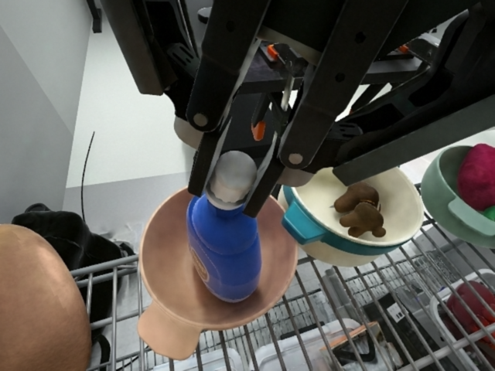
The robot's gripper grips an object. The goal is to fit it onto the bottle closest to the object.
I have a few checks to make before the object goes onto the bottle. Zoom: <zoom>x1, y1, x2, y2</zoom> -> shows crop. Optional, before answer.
<zoom>190, 120, 300, 230</zoom>
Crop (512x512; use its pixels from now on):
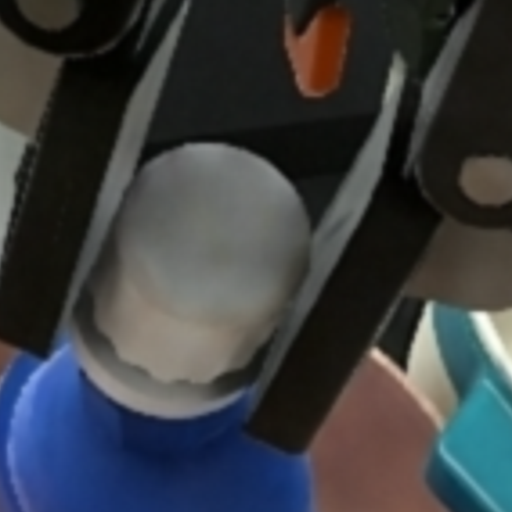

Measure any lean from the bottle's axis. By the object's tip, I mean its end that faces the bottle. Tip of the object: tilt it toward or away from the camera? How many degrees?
Toward, 18°

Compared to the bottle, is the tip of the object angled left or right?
Left.

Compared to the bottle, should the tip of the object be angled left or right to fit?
Right.
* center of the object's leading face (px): [172, 316]
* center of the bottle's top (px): [160, 349]
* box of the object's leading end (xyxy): [65, 220, 275, 419]
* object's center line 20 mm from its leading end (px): [208, 249]
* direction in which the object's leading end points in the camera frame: [-0.26, 0.34, 0.90]
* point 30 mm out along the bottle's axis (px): [157, 174]
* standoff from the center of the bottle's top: 7.7 mm
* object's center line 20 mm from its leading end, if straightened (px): [173, 196]
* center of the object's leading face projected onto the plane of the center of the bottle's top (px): [172, 354]
